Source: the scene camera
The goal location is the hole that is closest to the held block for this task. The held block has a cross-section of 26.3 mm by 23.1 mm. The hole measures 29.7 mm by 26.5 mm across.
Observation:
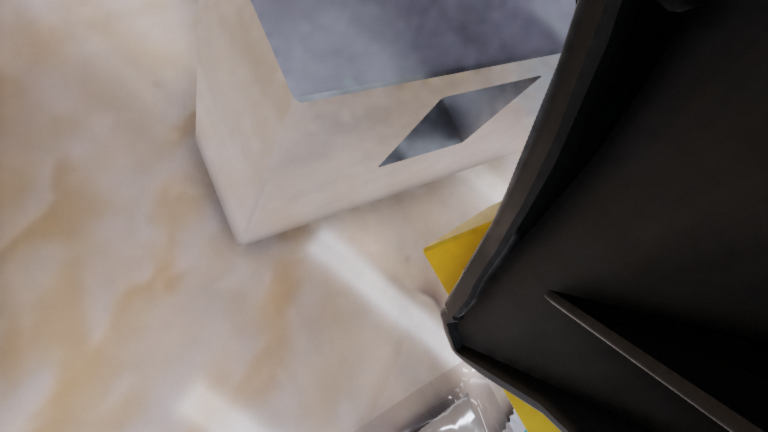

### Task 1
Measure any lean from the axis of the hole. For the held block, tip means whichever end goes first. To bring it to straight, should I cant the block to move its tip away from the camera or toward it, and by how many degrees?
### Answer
Tip away from the camera, 7°
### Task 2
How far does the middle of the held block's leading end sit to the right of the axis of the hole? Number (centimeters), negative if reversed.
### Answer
-0.18
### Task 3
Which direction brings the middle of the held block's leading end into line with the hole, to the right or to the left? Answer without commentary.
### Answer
right
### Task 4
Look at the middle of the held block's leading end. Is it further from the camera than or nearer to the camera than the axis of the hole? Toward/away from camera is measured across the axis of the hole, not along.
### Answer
further
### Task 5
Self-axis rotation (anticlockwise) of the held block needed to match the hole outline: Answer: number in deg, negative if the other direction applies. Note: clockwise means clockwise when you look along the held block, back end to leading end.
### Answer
-2
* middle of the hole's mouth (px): [454, 124]
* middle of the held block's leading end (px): [488, 213]
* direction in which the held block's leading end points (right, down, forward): [-0.50, -0.86, 0.03]
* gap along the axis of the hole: 2.02 cm
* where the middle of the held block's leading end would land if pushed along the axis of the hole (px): [447, 130]
